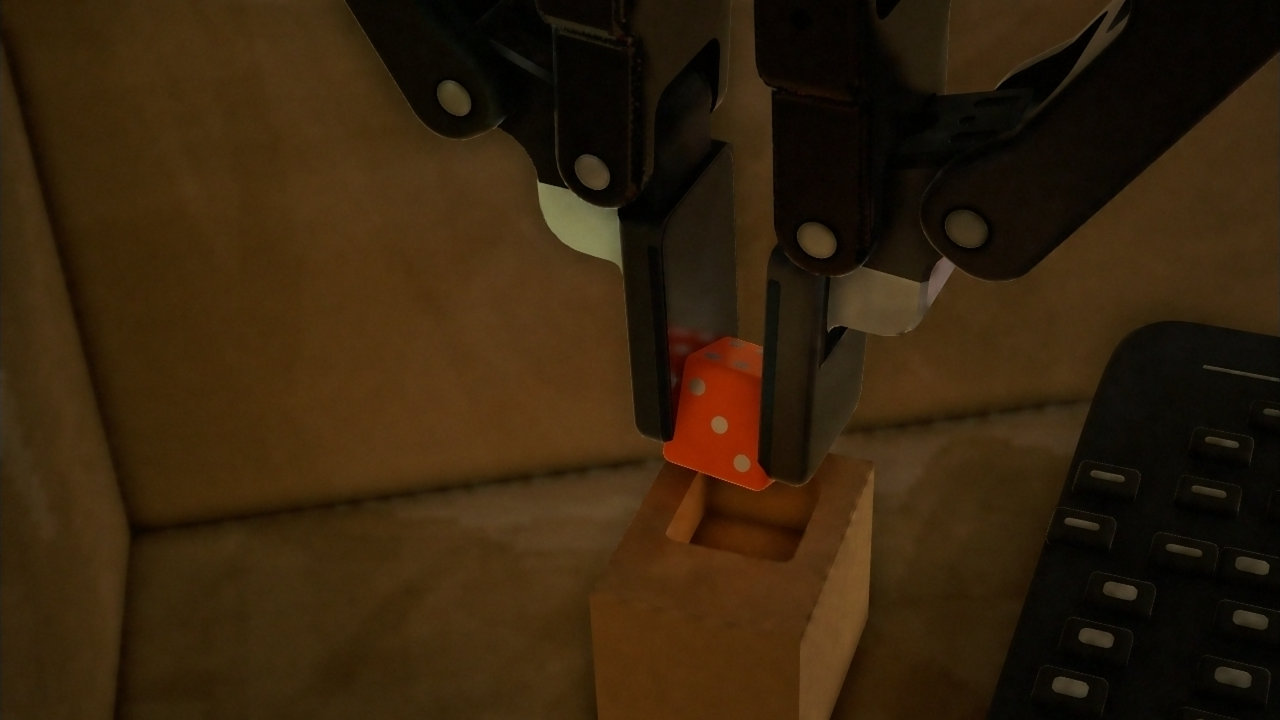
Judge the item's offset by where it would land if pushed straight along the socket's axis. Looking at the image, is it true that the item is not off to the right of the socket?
Yes
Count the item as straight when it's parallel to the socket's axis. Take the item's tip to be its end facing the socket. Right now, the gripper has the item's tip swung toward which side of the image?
Left
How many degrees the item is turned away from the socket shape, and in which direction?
7° clockwise
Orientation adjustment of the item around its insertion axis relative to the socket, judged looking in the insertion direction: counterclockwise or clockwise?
counterclockwise
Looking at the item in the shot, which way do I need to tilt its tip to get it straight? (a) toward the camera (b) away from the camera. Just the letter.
b
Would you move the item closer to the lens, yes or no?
Yes
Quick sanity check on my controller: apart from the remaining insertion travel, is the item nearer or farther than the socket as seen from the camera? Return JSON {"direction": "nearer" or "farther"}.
{"direction": "farther"}
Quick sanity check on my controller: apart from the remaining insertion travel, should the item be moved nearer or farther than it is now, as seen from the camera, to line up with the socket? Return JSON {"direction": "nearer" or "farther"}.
{"direction": "nearer"}
